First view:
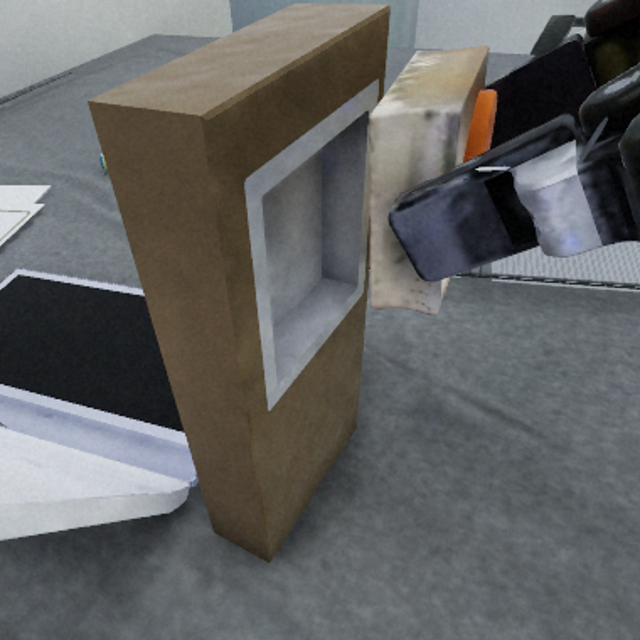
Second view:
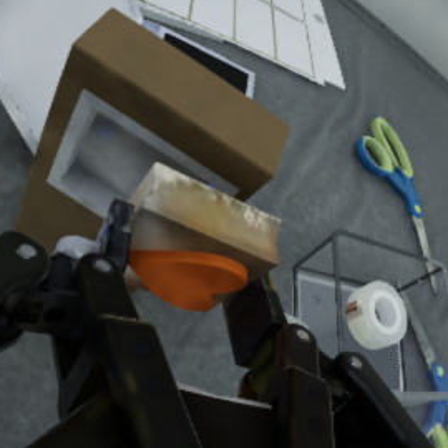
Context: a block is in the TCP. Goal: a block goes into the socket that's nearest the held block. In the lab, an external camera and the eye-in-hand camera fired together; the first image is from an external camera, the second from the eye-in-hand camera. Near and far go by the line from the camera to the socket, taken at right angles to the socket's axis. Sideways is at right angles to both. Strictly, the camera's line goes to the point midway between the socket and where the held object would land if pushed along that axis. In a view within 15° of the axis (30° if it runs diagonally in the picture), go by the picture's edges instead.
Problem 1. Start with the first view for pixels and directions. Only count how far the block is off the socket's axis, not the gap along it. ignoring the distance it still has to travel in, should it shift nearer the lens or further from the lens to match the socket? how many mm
nearer the lens, 17 mm
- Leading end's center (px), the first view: (392, 182)
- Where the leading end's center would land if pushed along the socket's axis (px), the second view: (195, 209)
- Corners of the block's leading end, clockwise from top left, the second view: (156, 160), (282, 219), (211, 274), (106, 231)
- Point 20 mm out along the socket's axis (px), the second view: (106, 225)
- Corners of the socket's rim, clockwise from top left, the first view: (261, 196), (369, 108), (357, 287), (277, 386)
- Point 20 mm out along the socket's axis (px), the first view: (392, 270)
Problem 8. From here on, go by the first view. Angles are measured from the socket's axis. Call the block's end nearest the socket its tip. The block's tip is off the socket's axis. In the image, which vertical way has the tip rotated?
Down
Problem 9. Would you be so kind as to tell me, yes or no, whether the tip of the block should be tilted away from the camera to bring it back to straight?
Yes
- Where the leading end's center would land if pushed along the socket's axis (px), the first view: (363, 178)
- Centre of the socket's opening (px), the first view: (321, 253)
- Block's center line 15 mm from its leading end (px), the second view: (180, 261)
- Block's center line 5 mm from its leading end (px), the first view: (410, 183)
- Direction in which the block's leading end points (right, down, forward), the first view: [-0.90, -0.18, 0.39]
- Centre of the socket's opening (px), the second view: (129, 185)
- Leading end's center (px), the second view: (187, 226)
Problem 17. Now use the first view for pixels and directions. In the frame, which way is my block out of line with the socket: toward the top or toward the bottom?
top
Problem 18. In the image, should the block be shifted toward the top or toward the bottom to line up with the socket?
Toward the bottom
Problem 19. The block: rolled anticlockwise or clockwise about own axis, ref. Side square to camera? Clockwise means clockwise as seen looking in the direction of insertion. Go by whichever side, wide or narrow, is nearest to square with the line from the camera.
Anticlockwise
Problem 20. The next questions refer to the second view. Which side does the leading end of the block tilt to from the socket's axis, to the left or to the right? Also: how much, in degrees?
Left, 10°
